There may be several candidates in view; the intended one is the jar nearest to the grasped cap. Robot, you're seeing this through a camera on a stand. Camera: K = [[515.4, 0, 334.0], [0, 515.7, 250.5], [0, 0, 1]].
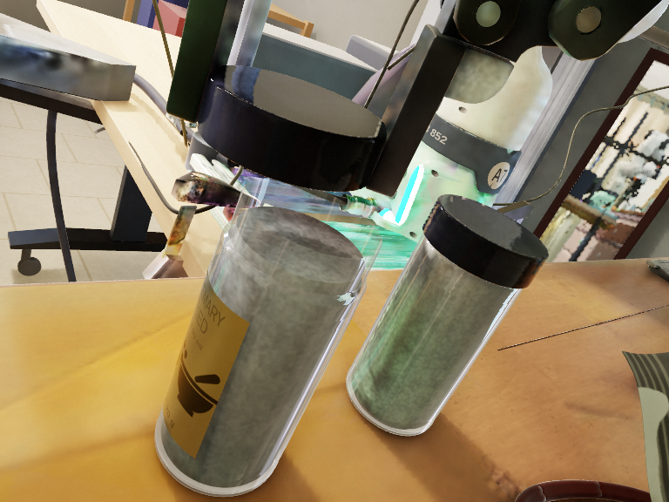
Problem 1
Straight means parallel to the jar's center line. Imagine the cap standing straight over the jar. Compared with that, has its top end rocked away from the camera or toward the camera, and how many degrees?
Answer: Toward the camera, 2 degrees.
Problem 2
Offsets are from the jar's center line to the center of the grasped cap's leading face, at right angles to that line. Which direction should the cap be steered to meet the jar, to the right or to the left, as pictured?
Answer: It should be steered to the right.
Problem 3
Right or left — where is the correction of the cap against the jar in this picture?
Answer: Right
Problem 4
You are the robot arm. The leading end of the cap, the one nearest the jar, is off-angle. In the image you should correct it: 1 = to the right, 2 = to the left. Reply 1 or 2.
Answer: 2
